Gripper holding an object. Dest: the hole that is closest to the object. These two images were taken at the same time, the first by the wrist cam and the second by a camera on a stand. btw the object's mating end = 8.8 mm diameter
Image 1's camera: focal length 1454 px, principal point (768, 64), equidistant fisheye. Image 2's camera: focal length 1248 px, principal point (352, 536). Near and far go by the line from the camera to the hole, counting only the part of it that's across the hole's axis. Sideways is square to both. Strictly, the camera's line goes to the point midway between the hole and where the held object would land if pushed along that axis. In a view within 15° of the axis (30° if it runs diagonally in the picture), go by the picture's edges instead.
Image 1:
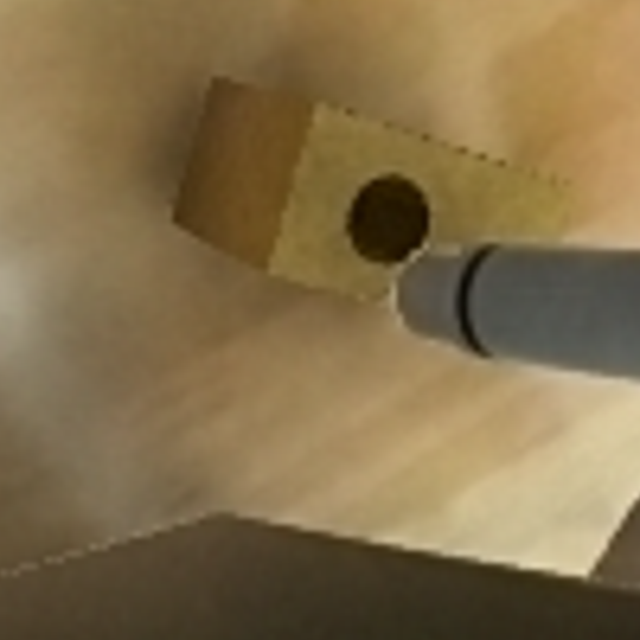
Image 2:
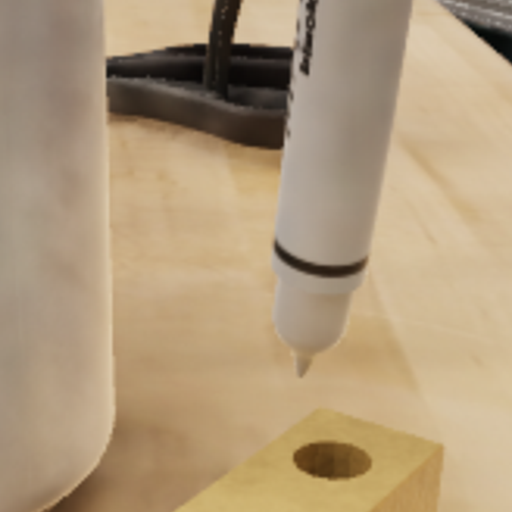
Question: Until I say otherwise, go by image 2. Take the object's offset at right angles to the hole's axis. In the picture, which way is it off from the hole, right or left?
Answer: left
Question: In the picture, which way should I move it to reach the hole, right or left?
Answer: right
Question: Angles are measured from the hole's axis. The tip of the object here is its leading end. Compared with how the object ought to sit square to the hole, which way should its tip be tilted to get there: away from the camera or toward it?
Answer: Toward it
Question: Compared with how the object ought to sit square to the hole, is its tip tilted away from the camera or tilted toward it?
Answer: Away from the camera
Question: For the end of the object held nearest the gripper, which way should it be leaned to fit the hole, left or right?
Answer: left
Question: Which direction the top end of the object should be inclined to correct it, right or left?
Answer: It should be inclined to the left.
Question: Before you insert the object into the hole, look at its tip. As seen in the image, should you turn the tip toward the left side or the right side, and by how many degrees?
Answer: The right side, 5 degrees
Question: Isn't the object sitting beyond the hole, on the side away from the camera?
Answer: Yes
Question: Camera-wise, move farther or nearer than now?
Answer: Nearer
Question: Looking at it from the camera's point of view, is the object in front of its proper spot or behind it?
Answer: behind
